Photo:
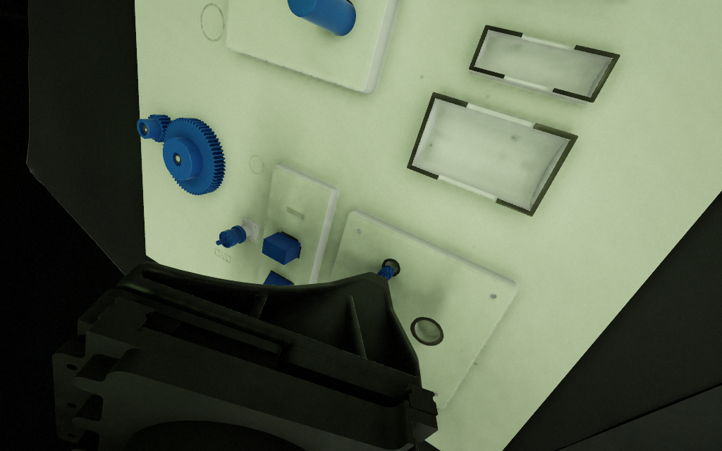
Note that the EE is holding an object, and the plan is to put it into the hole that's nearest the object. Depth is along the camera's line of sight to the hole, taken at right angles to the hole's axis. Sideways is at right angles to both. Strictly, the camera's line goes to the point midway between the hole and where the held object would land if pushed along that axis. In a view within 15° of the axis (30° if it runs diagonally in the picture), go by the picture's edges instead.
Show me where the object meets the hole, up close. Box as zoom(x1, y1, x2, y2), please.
zoom(340, 230, 440, 330)
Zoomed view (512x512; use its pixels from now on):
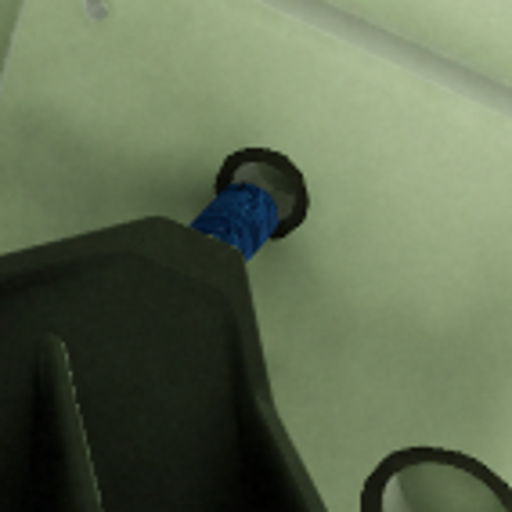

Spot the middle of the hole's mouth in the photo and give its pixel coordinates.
(261, 193)

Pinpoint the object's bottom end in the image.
(248, 211)

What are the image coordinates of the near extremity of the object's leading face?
(266, 189)

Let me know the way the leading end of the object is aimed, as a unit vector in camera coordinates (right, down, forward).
[0.45, -0.29, 0.85]

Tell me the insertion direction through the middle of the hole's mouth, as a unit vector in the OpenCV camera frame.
[0.43, -0.29, 0.85]

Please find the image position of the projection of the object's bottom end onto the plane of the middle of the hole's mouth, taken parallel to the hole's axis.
(251, 207)

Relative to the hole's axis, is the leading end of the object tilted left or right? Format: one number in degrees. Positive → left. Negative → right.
-1.1

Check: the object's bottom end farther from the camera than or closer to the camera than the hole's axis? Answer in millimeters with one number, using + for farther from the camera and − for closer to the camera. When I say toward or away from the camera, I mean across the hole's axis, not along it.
2.6
